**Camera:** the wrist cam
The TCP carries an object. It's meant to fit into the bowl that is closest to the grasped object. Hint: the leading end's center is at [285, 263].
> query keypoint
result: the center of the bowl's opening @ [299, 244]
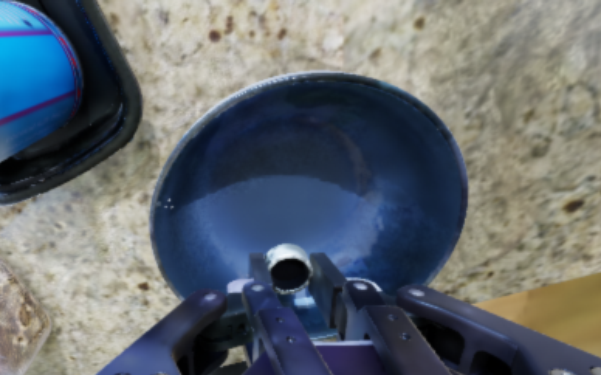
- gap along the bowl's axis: 23.3 mm
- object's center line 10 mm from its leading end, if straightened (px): [287, 275]
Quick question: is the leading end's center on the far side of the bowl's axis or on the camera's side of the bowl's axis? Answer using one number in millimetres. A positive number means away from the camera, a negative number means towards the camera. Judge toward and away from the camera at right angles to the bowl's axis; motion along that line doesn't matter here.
-6.5
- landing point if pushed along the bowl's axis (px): [280, 239]
